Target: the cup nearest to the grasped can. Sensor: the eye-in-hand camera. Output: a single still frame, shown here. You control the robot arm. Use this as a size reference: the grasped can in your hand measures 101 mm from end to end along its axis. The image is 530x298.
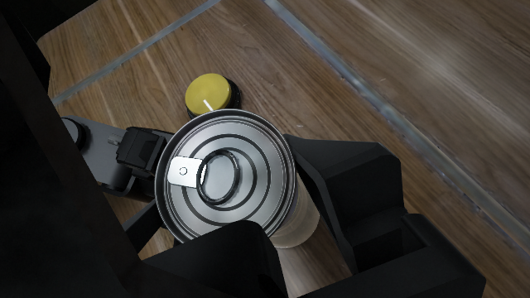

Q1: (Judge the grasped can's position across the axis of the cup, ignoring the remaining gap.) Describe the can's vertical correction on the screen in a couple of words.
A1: Move it down
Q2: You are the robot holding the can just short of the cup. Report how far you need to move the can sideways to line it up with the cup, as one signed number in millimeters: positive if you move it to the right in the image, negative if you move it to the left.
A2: +2.2 mm
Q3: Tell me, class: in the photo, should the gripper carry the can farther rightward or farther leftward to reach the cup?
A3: It should carry it farther rightward.
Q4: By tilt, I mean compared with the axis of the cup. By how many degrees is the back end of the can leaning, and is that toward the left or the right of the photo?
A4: 3°, toward the right.
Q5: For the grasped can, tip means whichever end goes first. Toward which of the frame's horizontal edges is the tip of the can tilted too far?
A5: Toward the top edge
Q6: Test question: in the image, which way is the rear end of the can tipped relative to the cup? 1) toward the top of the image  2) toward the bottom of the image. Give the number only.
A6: 2
